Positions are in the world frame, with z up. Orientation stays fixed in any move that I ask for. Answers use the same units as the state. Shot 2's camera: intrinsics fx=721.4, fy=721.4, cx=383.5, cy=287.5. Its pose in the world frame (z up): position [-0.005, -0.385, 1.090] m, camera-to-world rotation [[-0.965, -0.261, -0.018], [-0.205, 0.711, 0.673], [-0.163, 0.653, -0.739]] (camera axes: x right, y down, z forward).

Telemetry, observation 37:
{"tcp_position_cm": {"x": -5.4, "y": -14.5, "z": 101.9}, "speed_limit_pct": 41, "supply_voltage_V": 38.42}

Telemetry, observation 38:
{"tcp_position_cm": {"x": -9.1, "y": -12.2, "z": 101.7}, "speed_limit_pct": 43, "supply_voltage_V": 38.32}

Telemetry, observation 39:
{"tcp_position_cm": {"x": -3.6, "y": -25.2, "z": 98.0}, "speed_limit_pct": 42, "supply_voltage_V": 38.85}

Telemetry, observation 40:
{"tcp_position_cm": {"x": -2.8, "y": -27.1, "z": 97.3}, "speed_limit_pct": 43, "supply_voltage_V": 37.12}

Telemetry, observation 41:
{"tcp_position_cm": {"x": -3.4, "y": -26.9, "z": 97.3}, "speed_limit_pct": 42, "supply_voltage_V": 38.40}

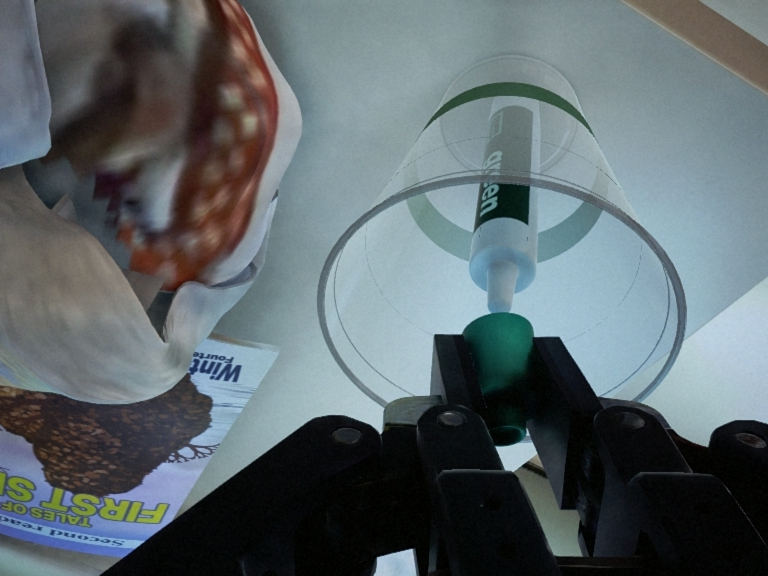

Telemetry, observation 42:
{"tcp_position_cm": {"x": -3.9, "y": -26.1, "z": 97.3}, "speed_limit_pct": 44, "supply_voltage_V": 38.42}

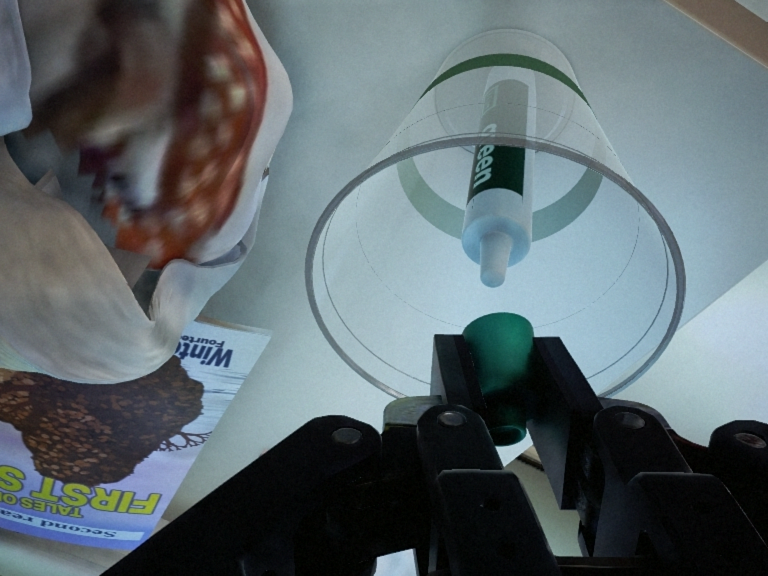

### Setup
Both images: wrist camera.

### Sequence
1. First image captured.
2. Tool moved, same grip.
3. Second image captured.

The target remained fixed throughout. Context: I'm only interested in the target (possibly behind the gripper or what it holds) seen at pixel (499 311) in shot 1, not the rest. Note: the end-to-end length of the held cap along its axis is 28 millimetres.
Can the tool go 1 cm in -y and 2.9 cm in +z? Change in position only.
{"x": 0.0, "y": -1.0, "z": 2.9}
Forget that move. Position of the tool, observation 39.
{"x": -3.6, "y": -25.2, "z": 98.0}
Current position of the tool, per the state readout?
{"x": -3.9, "y": -26.1, "z": 97.3}
